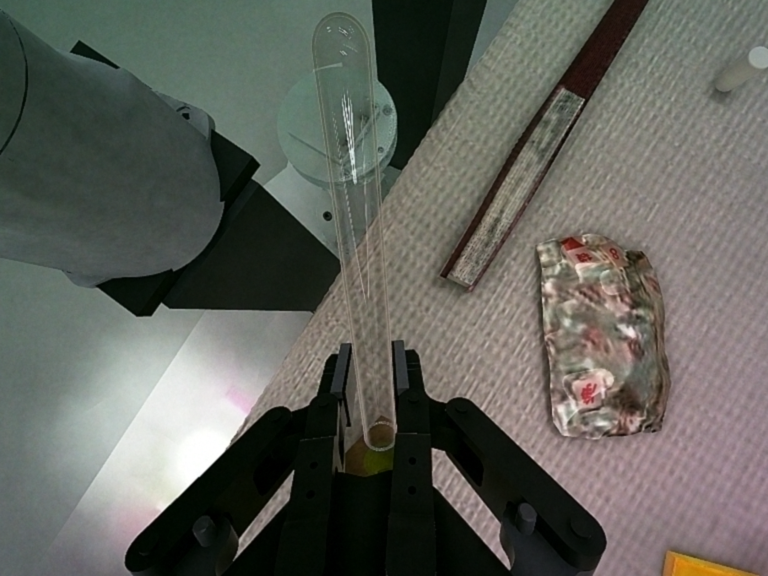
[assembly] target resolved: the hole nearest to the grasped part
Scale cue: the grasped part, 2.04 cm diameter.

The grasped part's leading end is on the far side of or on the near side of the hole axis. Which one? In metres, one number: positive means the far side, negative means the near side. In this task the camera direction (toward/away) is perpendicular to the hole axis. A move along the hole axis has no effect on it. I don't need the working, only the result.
0.0019
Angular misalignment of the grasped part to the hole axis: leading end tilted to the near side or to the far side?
far side
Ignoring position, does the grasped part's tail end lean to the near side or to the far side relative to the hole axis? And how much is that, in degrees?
4.3° to the near side
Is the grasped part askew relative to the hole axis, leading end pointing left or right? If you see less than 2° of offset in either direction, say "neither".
neither
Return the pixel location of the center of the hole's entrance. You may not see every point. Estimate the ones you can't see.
(384, 459)
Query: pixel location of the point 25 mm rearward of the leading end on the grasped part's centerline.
(377, 405)
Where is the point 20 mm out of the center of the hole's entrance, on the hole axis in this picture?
(382, 435)
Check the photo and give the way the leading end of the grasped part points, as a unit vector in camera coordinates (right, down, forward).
[0.07, 0.89, 0.45]
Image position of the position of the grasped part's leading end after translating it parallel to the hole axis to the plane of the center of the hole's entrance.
(383, 457)
